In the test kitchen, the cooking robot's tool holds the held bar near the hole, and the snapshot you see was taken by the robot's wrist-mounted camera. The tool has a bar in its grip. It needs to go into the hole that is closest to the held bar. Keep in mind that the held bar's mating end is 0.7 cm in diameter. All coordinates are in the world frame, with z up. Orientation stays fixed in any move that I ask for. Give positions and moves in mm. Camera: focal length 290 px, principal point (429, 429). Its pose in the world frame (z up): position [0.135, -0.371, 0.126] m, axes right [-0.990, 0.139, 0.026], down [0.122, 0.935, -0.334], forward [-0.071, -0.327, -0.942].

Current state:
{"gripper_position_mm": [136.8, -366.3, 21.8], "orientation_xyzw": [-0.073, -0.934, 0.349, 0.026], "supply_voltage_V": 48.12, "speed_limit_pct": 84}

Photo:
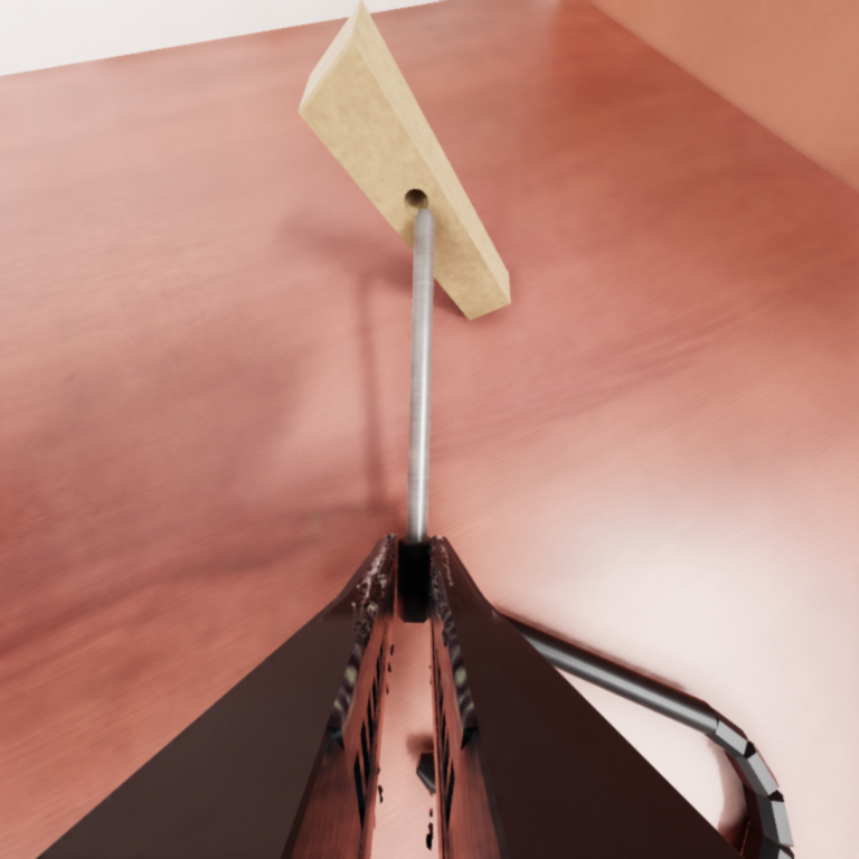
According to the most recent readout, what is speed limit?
84%
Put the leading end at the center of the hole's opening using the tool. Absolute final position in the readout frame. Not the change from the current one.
[139.4, -369.8, 23.4]
